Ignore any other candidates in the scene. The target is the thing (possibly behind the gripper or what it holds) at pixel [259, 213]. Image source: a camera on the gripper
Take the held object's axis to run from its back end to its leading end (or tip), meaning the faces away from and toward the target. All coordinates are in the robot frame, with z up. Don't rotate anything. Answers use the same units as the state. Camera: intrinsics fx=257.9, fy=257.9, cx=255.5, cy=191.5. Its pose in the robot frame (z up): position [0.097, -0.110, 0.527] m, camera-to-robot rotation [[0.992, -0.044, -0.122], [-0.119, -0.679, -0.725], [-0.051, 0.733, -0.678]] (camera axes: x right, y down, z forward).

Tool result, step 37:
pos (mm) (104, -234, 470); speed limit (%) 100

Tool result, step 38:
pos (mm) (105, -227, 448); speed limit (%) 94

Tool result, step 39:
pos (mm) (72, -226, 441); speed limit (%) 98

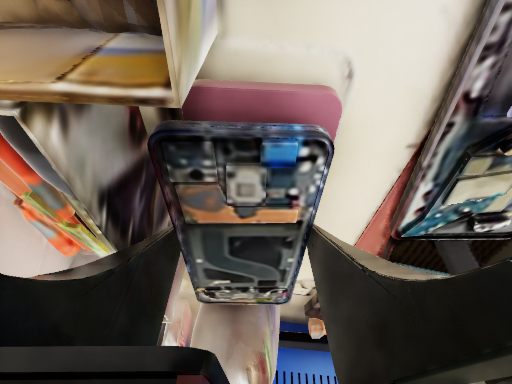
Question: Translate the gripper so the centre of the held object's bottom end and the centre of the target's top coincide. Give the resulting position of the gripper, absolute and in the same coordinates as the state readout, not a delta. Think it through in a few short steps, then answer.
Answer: Now at (72, -226, 441)
Move by (10, 6, -15)
x: 72 + 10 = 82
y: -226 + 6 = -220
z: 441 - 15 = 426
Final answer: (82, -220, 426)
